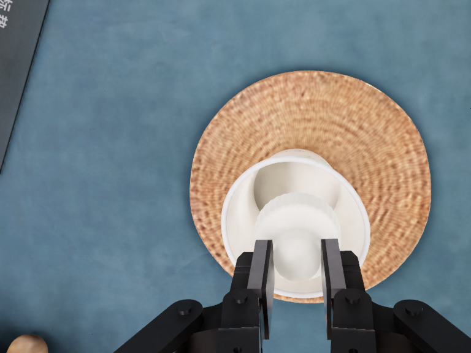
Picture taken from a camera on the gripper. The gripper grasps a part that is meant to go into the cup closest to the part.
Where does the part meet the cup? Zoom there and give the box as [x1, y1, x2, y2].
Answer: [220, 90, 460, 330]
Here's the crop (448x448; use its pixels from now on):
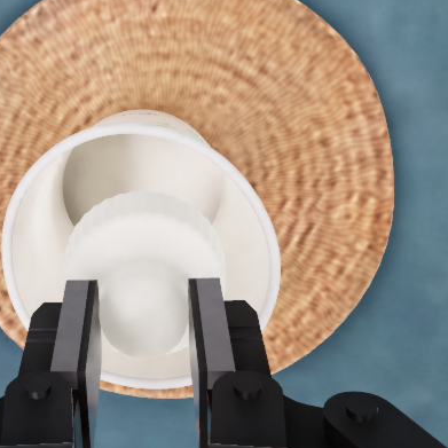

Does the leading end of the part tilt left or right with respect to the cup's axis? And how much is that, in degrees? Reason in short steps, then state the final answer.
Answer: Leading end at [143, 263]
30 mm back along its center line: [143, 325]
If it were straight, that would be at [141, 309]
The difference has a component of 2.9 px right
At about 4.69 px/mm, that's 2.9 / 4.69 = 0.6 mm
Its back end leans asin(0.6 / 30) = 1° that way, so its leading end points left
Final answer: 1° left

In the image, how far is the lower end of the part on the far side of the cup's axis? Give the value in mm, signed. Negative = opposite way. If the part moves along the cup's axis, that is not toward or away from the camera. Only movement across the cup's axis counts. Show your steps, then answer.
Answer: Leading end at [143, 263], cup at [140, 261]
Gap along the axis ≈ 14.2 mm
Pushed straight in, it lands at [144, 245]
Its miss has a component of 16.7 px to the near side
Scale that way ≈ 3.66 px/mm
Offset = 16.7 / 3.66 = 4.6 mm
Final answer: -4.6

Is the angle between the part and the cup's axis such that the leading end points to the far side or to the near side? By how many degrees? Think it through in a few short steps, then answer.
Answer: Leading end at [143, 263]
30 mm back along its center line: [143, 325]
If it were straight, that would be at [141, 309]
The difference has a component of 15.9 px to the far side
At about 4.36 px/mm, that's 15.9 / 4.36 = 3.6 mm
Its back end leans asin(3.6 / 30) = 7° that way, so its leading end points to the near side
Final answer: 7° to the near side
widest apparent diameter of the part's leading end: 159 px
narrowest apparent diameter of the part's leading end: 142 px
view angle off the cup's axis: 19°
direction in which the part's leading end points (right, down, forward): [0.12, -0.34, 0.93]
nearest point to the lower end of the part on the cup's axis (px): [138, 280]
